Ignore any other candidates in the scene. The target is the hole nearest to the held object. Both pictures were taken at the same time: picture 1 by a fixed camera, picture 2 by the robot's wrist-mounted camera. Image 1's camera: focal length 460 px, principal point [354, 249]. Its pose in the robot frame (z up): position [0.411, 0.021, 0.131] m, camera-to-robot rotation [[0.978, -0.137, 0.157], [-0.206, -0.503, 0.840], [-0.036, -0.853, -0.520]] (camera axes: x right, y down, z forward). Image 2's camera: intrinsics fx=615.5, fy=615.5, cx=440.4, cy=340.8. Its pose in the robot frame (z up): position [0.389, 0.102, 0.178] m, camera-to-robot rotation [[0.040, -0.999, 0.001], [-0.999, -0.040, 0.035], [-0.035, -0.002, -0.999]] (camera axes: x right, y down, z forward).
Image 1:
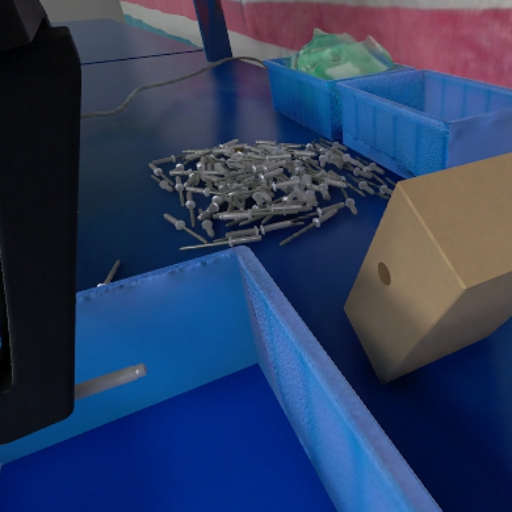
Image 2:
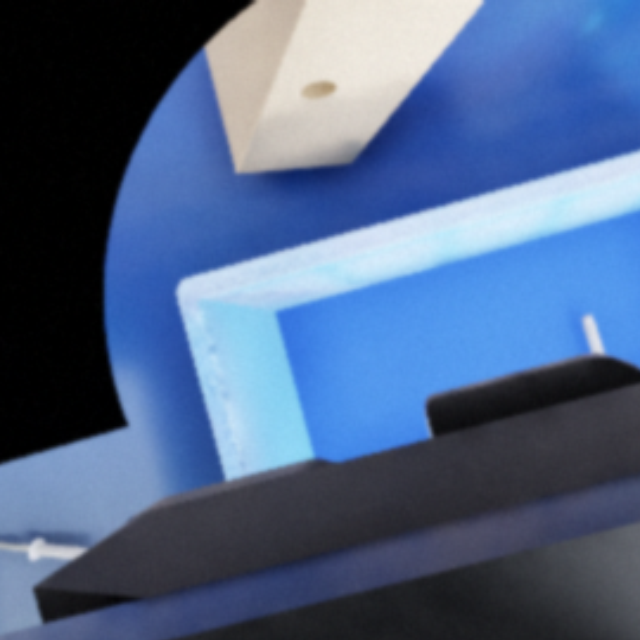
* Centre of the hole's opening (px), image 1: [384, 273]
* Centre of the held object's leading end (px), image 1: [147, 368]
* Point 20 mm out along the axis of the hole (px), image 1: [325, 294]
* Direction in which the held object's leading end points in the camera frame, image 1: [0.88, -0.26, 0.40]
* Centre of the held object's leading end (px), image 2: [430, 404]
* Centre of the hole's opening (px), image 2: [318, 90]
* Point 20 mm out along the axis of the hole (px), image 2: [341, 182]
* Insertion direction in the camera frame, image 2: [-0.25, -0.97, 0.01]
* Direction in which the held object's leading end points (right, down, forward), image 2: [-0.24, -0.97, 0.03]
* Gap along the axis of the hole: 69.3 mm
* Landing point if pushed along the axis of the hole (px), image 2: [347, 77]
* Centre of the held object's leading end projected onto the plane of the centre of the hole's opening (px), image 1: [396, 279]
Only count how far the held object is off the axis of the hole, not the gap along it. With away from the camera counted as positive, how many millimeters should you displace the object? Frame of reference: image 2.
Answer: 2.6 mm
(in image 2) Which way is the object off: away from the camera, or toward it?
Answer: toward
